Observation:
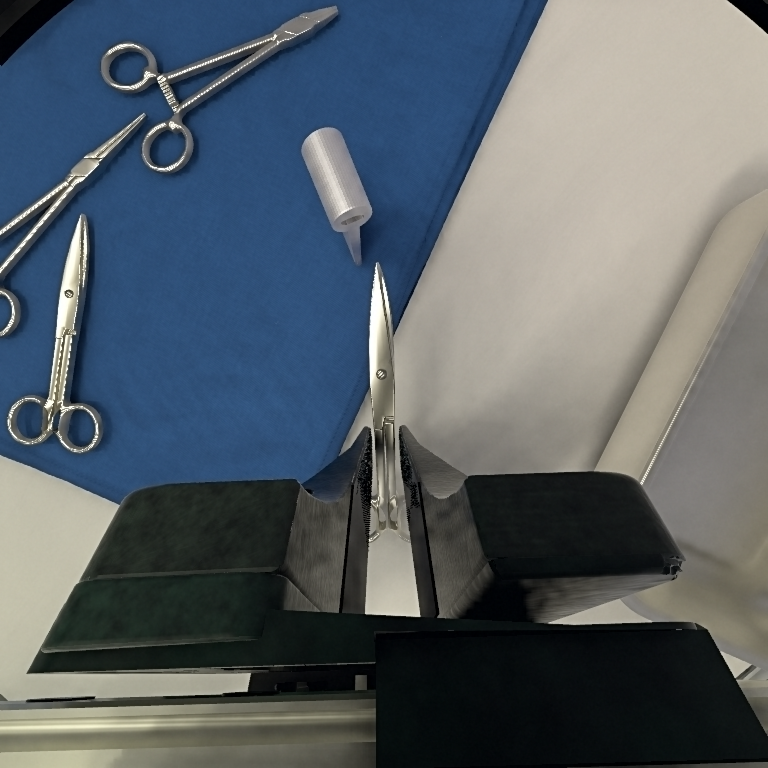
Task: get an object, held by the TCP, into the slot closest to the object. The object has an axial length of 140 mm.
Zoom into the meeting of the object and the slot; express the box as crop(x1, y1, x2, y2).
crop(280, 200, 450, 370)
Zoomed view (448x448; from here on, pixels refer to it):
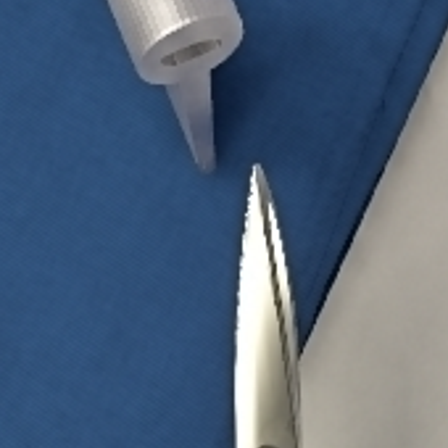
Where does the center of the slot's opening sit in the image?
(191, 52)
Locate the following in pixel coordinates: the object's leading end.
(257, 163)
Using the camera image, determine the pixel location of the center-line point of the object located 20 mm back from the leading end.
(262, 294)
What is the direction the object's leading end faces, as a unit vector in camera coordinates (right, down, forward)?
[-0.04, -0.96, -0.27]
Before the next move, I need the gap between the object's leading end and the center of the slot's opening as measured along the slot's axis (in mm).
19.4
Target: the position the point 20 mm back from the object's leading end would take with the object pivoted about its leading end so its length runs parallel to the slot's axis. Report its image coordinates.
(305, 283)
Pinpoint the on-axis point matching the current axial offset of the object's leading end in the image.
(239, 170)
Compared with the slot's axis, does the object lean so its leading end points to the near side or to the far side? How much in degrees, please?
11.1 degrees to the near side
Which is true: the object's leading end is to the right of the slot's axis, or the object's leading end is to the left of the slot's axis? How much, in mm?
2.9 mm right
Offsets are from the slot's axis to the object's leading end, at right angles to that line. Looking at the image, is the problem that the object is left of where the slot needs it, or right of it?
It's right of it.
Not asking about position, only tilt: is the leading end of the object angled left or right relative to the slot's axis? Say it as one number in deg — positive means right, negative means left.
20.7
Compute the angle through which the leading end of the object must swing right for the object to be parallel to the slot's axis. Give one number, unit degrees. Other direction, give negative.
-20.7
